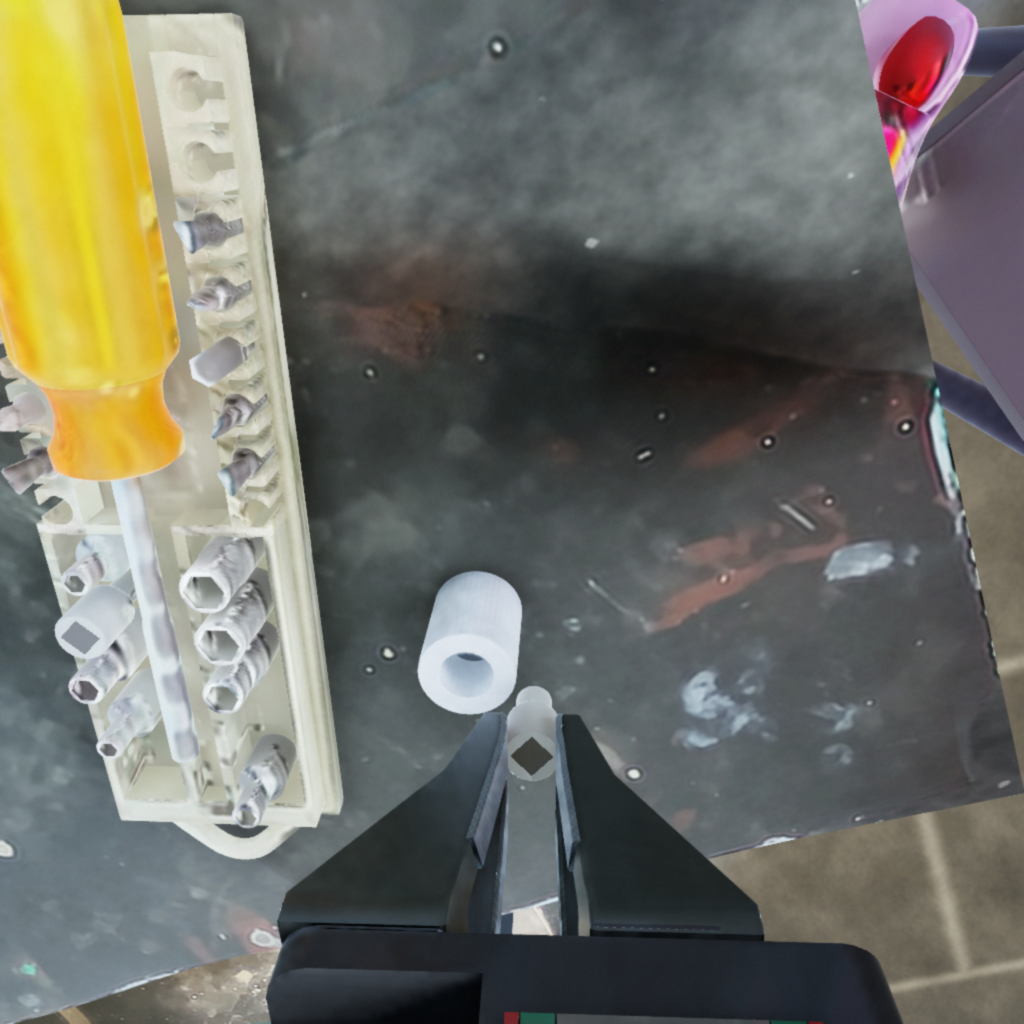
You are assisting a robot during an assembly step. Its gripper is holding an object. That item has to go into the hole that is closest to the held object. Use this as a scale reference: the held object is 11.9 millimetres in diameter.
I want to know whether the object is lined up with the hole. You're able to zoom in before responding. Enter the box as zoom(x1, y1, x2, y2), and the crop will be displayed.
zoom(370, 560, 710, 900)
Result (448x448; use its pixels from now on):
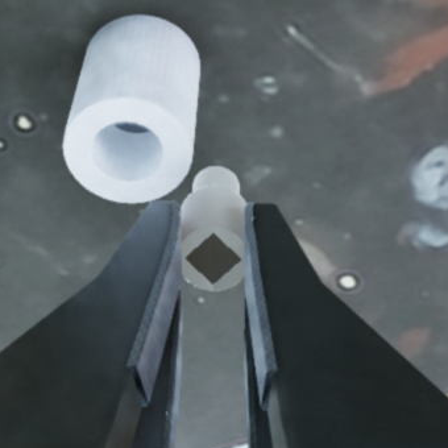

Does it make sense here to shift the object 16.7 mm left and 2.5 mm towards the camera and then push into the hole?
Not yet. Swing the object's tail end 12° away from the camera, pivoting on its leading end. Then make that move, and guide it straight in.

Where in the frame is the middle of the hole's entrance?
(127, 151)

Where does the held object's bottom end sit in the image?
(216, 186)

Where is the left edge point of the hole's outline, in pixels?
(91, 147)

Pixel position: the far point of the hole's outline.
(124, 181)

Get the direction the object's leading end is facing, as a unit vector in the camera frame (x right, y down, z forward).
[0.05, -0.23, 0.97]

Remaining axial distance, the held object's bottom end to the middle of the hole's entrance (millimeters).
3.7 mm

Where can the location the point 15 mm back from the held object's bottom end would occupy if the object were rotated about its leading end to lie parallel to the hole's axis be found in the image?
(213, 243)

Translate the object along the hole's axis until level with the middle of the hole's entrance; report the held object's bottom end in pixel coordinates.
(216, 173)
